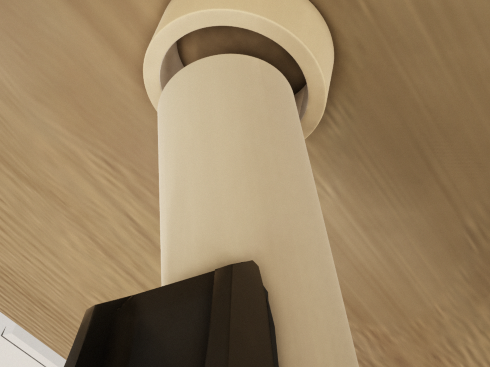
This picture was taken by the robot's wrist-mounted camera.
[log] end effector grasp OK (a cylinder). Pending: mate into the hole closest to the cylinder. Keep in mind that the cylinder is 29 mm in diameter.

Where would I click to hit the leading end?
(226, 110)
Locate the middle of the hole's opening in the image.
(232, 91)
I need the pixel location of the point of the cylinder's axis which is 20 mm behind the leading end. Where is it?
(234, 177)
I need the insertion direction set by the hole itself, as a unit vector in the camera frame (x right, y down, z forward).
[0.22, -0.74, 0.64]
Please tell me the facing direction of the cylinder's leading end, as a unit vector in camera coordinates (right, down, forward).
[-0.07, -0.72, 0.69]
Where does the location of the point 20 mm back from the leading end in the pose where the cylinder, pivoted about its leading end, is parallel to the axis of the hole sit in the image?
(204, 178)
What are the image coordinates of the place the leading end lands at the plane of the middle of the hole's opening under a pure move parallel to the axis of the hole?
(232, 91)
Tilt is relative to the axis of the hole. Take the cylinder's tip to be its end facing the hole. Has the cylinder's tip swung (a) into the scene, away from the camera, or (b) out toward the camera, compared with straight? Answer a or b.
a
